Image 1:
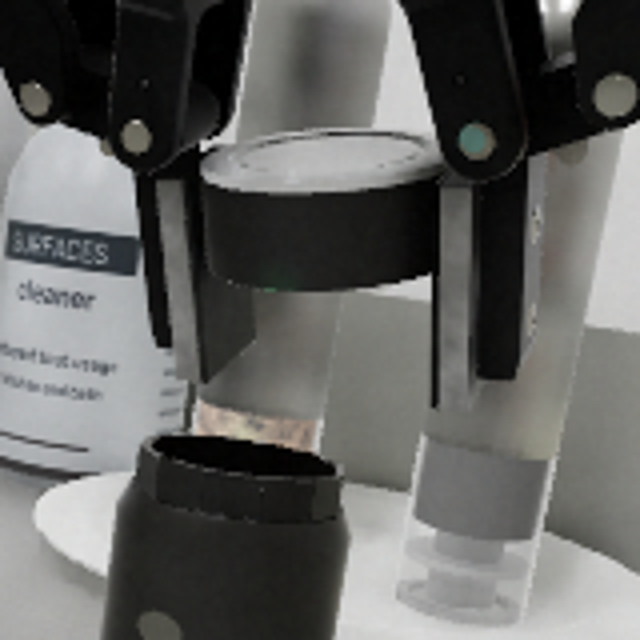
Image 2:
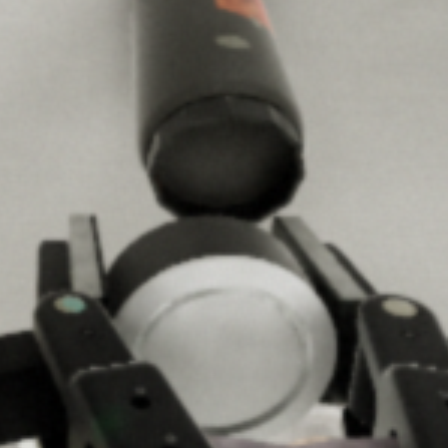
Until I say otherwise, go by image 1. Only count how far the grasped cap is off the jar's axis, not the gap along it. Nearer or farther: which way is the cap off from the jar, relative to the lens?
Farther
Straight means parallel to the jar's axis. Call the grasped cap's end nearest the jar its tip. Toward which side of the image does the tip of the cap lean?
Right
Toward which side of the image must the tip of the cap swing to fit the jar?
Left
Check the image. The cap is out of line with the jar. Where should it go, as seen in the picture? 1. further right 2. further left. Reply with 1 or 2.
2
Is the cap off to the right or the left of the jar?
It's off to the right.
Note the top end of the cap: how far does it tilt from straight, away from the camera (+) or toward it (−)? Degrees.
-14°
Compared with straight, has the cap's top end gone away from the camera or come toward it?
Toward
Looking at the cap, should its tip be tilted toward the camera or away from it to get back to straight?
toward
